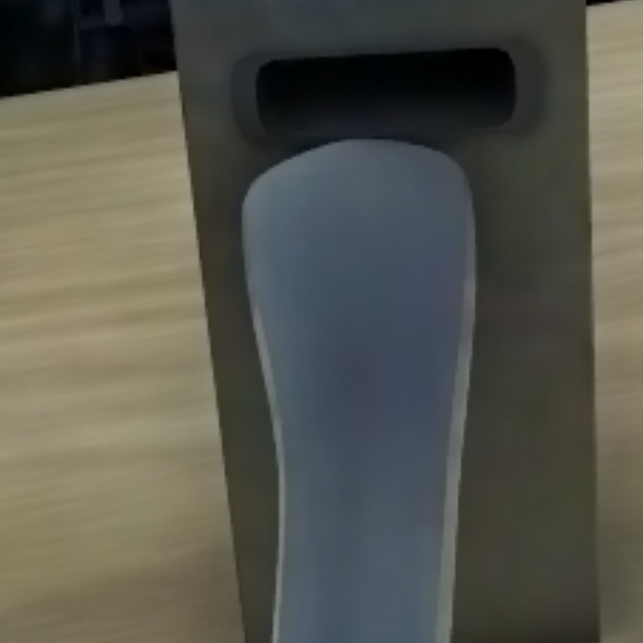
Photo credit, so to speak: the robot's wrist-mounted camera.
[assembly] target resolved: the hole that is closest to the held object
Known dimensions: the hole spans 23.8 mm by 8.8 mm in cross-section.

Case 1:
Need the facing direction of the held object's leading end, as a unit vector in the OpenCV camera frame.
[-0.04, -0.47, 0.88]
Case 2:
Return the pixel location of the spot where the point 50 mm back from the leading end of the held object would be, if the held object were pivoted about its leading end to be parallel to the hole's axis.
(354, 521)
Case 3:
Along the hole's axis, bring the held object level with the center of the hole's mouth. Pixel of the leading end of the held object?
(356, 134)
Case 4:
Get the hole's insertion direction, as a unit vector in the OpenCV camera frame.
[-0.03, -0.47, 0.88]
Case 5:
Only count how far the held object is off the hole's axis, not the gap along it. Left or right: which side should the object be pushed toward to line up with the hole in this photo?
right
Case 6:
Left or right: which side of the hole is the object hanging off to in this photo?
left
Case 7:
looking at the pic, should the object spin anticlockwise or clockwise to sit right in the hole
clockwise
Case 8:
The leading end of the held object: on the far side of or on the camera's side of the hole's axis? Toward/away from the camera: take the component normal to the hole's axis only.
far side
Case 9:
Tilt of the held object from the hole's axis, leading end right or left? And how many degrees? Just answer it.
left, 1 degree
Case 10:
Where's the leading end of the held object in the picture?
(356, 152)
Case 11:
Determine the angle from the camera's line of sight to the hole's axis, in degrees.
31 degrees
